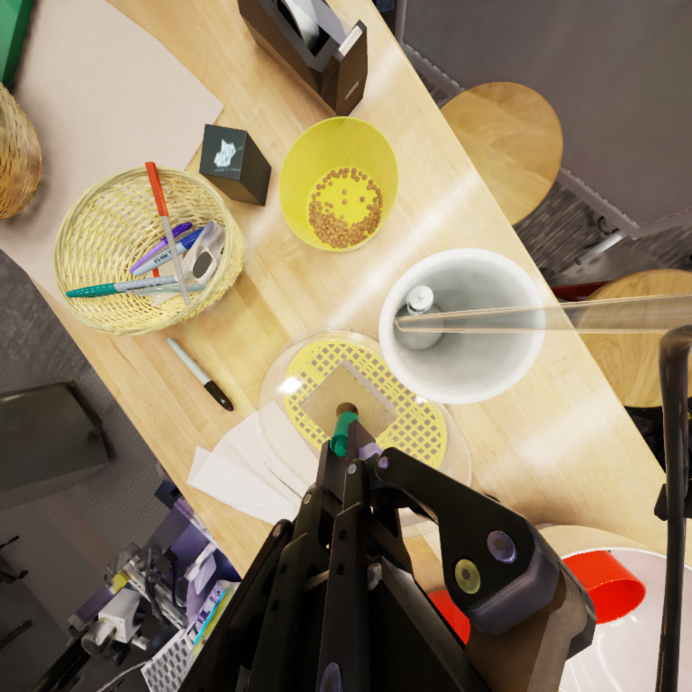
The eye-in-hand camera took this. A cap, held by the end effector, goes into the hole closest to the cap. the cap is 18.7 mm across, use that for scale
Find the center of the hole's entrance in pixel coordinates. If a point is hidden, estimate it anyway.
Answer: (347, 413)
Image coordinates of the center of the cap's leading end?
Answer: (348, 422)
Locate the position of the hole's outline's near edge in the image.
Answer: (350, 402)
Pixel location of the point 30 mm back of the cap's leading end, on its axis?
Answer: (342, 445)
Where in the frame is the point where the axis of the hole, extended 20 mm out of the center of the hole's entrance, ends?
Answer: (343, 424)
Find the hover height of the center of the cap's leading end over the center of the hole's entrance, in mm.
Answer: 15.6 mm
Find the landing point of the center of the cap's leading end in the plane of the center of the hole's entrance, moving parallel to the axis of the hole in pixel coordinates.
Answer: (350, 413)
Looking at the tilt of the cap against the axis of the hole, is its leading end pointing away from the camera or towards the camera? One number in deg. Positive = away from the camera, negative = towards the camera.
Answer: -1
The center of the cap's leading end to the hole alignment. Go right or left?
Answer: Left
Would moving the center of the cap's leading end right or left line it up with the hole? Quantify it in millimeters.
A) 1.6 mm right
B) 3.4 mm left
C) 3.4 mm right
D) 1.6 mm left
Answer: B
